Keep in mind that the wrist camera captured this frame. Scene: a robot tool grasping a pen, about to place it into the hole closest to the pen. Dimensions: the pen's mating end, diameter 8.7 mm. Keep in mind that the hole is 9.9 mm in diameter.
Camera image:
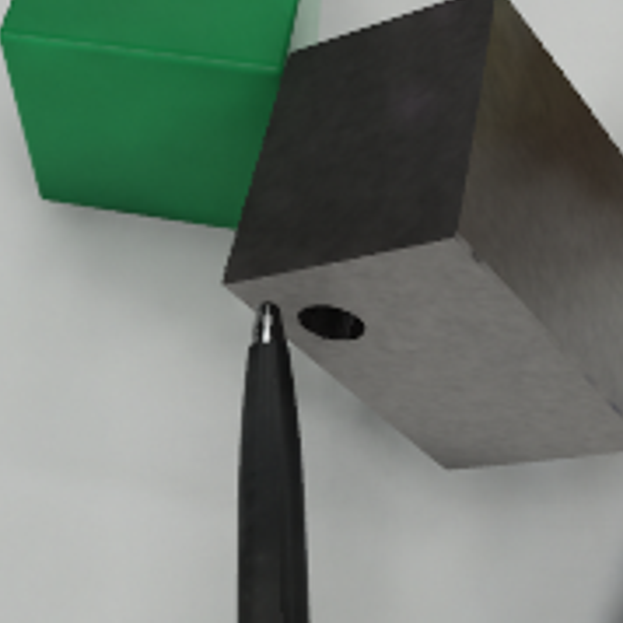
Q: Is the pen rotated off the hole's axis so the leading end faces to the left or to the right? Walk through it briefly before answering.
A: Leading end at [267, 306]
30 mm back along its center line: [271, 507]
If it were straight, that would be at [211, 506]
The difference has a component of 57.9 px to the right
At about 7.96 px/mm, that's 57.9 / 7.96 = 7.3 mm
Its tail end leans asin(7.3 / 30) = 14° that way, so its leading end points to the left
=> Left
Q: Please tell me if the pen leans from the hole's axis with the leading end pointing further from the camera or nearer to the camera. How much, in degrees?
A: 5° further
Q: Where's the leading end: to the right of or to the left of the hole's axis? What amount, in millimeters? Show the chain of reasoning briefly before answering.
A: Leading end at [267, 306], hole at [331, 323]
Gap along the axis ≈ 3.4 mm
Pushed straight in, it lands at [273, 286]
Its miss has a component of 65.8 px to the left
Scale that way ≈ 7.1 px/mm
Offset = 65.8 / 7.1 = 9.3 mm
=> 9.3 mm left
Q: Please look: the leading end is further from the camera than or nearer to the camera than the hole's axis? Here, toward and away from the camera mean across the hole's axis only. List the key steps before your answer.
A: Leading end at [267, 306], hole at [331, 323]
Gap along the axis ≈ 3.4 mm
Pushed straight in, it lands at [273, 286]
Its miss has a component of 21.9 px nearer to the camera
Scale that way ≈ 3.4 px/mm
Offset = 21.9 / 3.4 = 6.4 mm
=> Nearer
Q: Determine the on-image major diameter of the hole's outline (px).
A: 69
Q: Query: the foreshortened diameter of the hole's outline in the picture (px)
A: 32
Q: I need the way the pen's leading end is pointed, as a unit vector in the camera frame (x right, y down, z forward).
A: [0.00, -0.75, 0.66]
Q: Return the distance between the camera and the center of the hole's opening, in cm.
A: 18.1 cm
